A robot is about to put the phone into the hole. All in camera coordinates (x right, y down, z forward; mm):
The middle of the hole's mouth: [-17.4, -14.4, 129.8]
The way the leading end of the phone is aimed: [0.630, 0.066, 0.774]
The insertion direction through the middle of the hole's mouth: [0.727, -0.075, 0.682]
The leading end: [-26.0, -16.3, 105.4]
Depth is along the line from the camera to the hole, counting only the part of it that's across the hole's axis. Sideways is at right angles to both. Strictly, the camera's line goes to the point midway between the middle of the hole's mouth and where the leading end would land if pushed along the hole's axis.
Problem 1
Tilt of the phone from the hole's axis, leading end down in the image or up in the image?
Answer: Down

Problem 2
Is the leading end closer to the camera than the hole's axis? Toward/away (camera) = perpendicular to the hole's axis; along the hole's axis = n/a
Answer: Yes

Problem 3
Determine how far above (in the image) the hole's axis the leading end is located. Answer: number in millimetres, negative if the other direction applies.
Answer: 4.8

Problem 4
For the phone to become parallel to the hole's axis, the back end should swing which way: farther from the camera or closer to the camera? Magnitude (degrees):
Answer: Farther, 7 degrees
